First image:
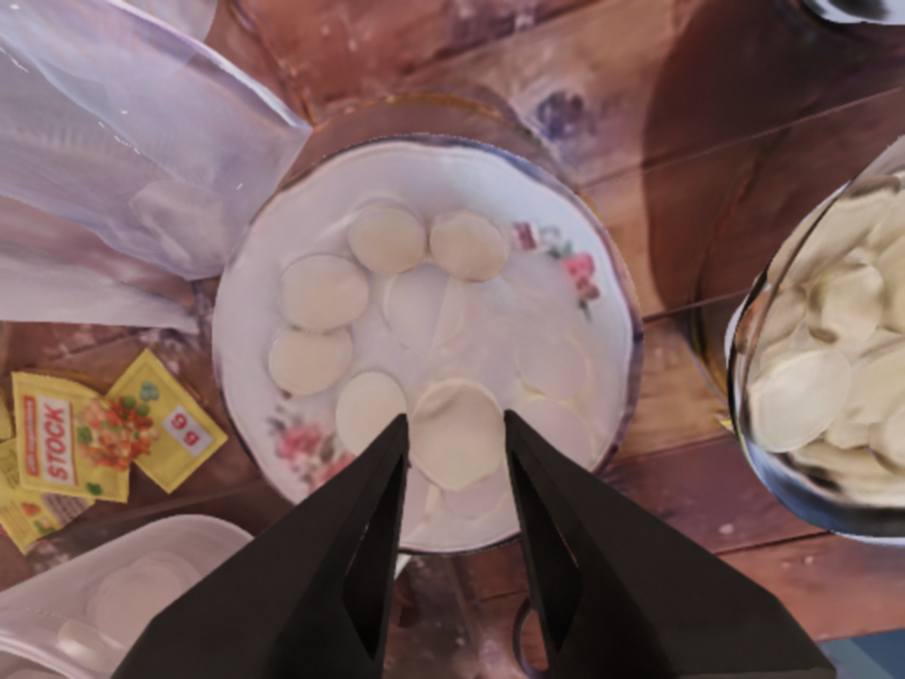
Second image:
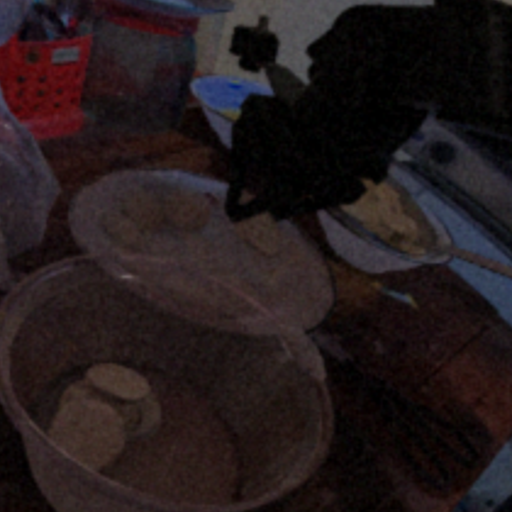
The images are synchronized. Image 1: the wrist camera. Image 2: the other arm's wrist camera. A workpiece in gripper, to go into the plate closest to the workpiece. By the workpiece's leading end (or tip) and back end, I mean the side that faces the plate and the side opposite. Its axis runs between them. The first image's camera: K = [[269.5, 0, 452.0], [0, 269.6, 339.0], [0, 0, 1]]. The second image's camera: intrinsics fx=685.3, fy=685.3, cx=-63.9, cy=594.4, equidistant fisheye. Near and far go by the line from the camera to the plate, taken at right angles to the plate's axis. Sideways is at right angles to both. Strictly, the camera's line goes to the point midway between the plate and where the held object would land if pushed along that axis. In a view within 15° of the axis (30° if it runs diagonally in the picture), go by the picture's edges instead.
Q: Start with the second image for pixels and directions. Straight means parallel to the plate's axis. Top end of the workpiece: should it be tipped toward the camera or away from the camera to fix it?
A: away

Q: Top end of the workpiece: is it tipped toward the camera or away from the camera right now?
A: toward

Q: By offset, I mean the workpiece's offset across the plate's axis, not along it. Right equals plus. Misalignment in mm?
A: 25 mm

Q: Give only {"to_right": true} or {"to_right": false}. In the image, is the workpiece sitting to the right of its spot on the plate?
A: {"to_right": true}

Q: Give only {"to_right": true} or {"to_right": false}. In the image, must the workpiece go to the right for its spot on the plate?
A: {"to_right": false}

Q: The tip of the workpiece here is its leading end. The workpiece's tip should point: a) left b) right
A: b

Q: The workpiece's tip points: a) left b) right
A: a
